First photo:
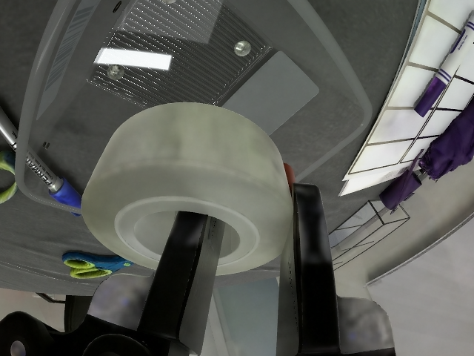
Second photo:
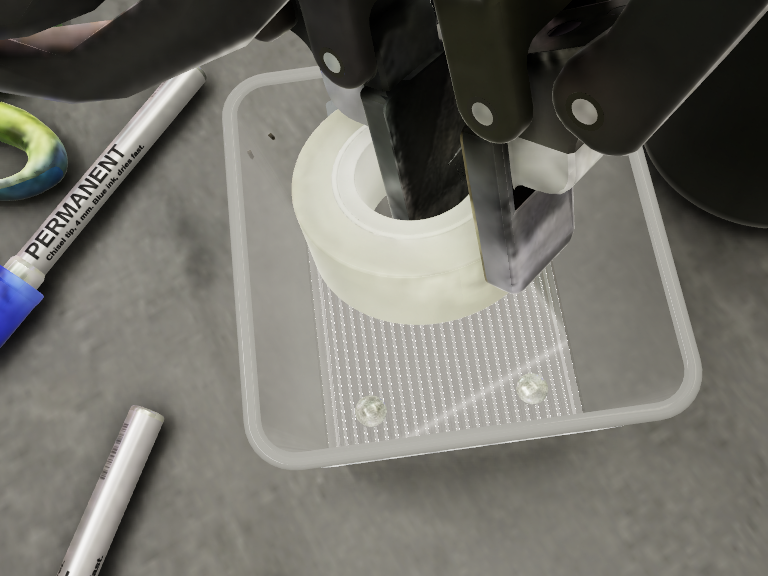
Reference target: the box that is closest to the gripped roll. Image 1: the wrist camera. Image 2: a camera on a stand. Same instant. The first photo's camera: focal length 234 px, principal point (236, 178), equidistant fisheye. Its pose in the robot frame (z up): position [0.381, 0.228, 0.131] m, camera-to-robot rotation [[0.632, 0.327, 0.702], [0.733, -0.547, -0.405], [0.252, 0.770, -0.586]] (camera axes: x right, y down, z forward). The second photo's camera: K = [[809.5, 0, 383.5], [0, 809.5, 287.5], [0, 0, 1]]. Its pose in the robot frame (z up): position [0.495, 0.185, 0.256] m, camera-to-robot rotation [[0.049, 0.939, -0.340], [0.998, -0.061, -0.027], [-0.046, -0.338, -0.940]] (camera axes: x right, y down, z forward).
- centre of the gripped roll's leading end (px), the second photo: (431, 225)
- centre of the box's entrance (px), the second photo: (445, 229)
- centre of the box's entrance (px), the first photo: (193, 150)
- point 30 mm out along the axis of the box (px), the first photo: (213, 244)
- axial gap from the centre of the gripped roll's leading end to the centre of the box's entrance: 8 mm
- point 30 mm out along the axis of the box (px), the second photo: (448, 169)
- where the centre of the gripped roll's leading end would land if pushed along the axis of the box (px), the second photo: (430, 240)
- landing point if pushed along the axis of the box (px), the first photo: (192, 160)

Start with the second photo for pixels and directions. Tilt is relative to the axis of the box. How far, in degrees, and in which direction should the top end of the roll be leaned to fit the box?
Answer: 7° to the right

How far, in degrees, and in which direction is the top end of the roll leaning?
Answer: 7° to the left
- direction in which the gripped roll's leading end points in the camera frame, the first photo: [-0.03, -0.73, 0.68]

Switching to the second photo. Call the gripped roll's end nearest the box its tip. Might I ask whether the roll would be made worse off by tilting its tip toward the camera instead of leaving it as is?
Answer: Yes

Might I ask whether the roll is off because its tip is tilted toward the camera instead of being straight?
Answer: Yes
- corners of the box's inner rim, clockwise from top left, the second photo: (232, 87), (599, 36), (696, 398), (262, 458)

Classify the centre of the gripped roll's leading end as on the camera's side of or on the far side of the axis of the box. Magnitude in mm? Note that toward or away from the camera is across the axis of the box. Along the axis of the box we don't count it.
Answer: 3 mm to the camera's side

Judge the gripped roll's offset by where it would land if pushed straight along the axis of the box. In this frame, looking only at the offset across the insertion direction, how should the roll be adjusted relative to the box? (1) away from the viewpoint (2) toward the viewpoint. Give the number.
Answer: 1
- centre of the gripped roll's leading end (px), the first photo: (196, 181)
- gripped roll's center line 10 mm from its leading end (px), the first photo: (193, 210)

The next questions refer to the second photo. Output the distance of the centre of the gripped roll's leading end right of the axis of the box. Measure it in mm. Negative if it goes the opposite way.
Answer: -3
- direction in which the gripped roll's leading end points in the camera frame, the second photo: [0.16, 0.53, 0.83]

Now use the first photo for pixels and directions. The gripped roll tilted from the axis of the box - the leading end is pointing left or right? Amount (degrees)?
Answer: 13° right

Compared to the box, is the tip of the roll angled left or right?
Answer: Right.
